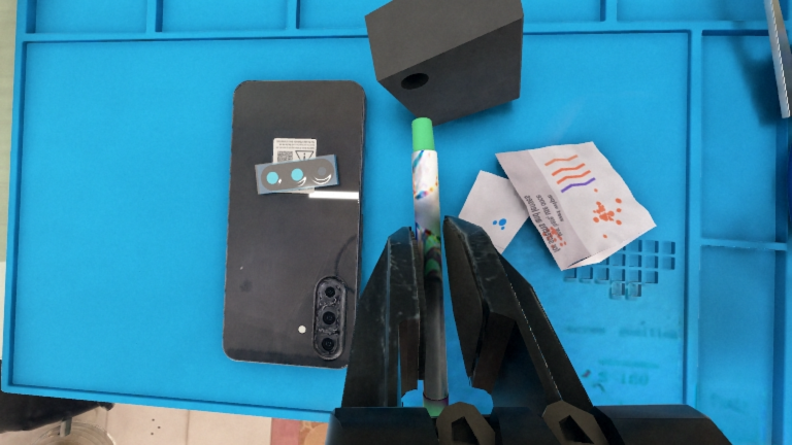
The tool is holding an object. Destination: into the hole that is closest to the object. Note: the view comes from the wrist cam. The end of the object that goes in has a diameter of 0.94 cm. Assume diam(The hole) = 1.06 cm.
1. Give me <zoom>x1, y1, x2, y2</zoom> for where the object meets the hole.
<zoom>350, 40, 520, 210</zoom>
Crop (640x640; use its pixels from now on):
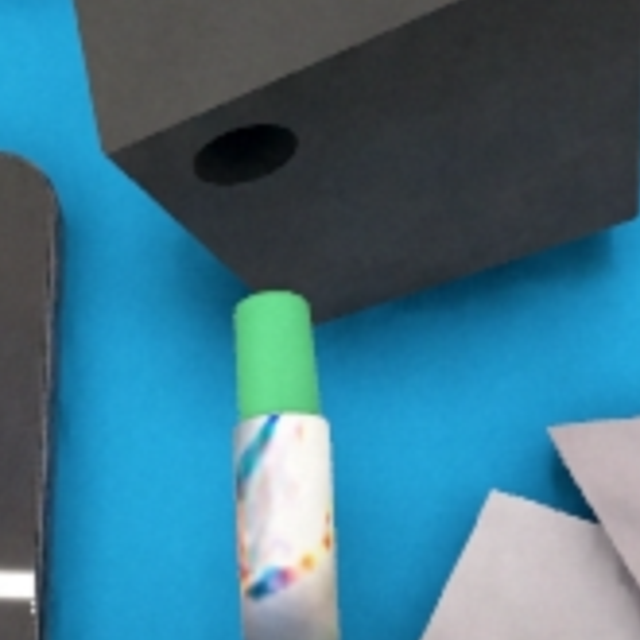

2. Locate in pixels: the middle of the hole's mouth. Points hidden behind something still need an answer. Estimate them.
(244, 156)

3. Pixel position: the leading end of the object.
(271, 302)

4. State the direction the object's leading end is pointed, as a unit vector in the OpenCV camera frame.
[-0.04, -1.00, 0.01]

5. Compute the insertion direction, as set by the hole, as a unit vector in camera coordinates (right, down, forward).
[-0.18, -0.98, 0.02]

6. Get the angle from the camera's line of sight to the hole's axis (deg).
63°

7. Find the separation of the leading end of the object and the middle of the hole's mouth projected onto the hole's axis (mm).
16 mm

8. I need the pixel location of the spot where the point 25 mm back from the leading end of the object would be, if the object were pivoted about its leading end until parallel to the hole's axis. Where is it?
(319, 554)

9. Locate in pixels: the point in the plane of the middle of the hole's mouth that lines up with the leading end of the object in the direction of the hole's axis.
(241, 147)

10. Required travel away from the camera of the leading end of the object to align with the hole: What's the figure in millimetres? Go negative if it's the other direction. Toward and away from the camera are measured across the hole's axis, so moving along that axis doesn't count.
2

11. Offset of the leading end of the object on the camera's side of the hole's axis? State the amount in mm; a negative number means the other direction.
2
